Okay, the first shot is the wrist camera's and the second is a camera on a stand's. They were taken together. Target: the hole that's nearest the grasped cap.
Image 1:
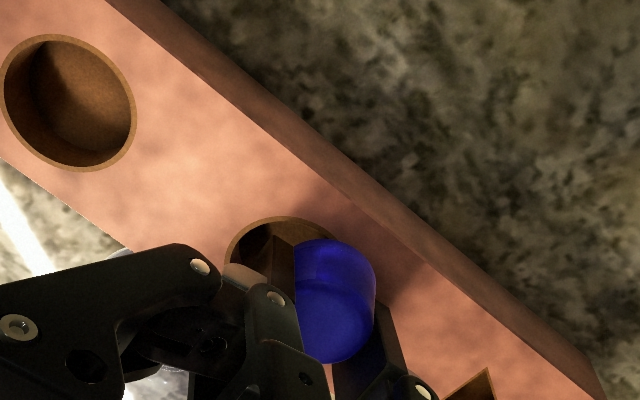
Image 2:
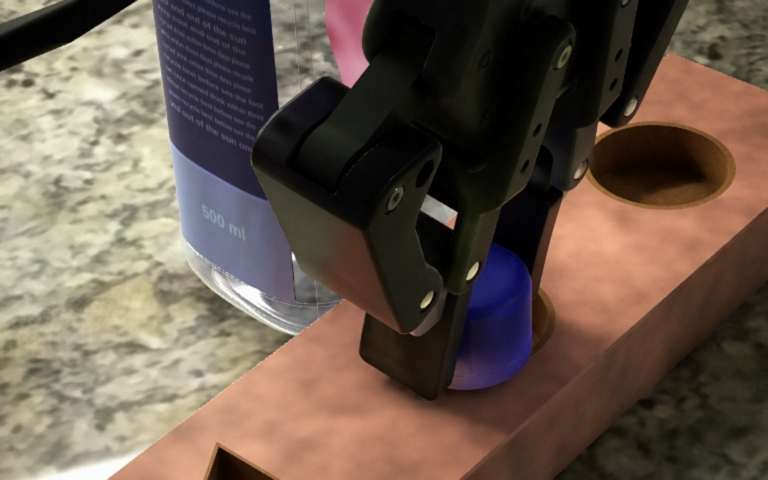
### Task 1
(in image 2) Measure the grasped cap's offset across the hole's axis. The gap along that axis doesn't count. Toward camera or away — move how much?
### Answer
12 mm away from the camera.
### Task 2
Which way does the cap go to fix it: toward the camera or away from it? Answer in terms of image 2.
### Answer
Away from the camera, 12 mm.
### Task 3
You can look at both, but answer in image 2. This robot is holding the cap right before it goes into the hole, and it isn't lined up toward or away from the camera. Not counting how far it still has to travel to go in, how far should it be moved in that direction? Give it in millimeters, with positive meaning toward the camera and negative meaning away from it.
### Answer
-12 mm
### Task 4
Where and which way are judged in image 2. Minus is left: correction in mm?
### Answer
1 mm
